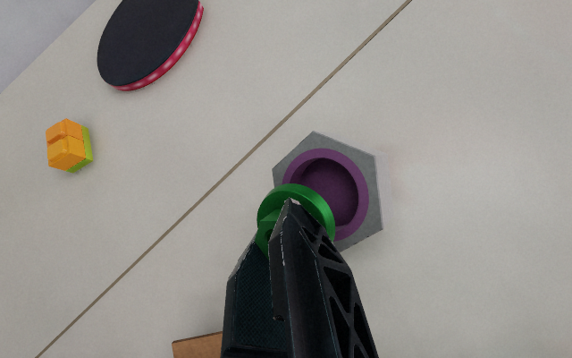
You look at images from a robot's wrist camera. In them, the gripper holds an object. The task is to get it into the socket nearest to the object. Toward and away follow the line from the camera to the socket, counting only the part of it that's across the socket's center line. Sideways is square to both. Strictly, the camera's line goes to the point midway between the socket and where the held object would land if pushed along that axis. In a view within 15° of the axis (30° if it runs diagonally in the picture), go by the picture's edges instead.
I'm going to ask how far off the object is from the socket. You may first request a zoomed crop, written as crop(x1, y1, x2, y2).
crop(230, 120, 420, 310)
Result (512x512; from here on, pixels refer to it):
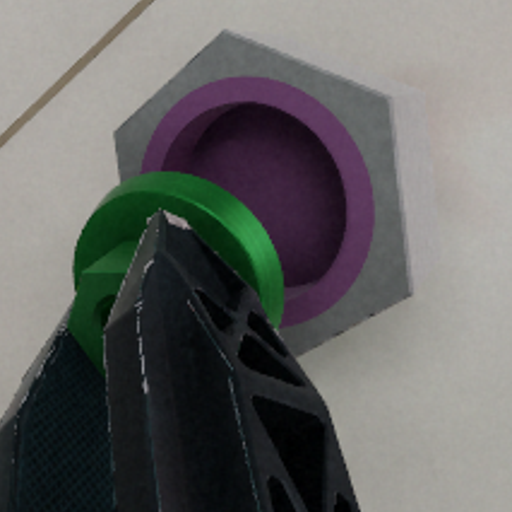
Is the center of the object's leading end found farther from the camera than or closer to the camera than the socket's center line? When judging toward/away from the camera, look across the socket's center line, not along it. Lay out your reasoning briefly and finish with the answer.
Leading end at (177, 276), socket at (244, 204)
Gap along the axis ≈ 20.8 mm
Pushed straight in, it lands at (225, 251)
Its miss has a component of 37.5 px farther from the camera
Scale that way ≈ 4.11 px/mm
Offset = 37.5 / 4.11 = 9.1 mm
=> Farther
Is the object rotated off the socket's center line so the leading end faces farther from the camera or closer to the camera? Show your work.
If it were straight, the object would be seen about 35° from end-on
It's seen about 33° from end-on
Its rear end leans 35 - 33 = 2° closer to the camera, so its leading end points farther from the camera
=> Farther
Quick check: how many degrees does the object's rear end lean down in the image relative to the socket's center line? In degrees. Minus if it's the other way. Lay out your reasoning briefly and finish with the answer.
Leading end at (177, 276)
10 mm back along its center line: (155, 298)
If it were straight, that would be at (149, 291)
The difference has a component of 8.6 px down in the image
At about 5.71 px/mm, that's 8.6 / 5.71 = 1.5 mm
Its rear end leans asin(1.5 / 10) = 9° that way, so its leading end points up in the image
=> 9
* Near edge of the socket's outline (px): (334, 160)
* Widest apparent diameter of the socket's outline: 206 px
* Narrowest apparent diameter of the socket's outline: 183 px
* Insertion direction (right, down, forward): [0.54, -0.12, 0.84]
